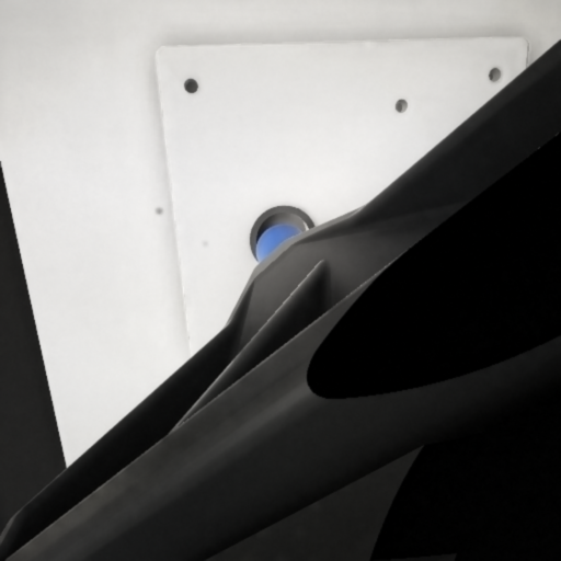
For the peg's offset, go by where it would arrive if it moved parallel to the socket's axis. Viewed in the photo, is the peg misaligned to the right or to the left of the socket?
Left

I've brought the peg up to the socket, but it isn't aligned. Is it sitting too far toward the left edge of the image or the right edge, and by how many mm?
The left edge, 1 mm

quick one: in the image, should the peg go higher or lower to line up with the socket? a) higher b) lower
a

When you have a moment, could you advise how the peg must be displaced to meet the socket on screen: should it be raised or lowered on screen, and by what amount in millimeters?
Raised, 2 mm
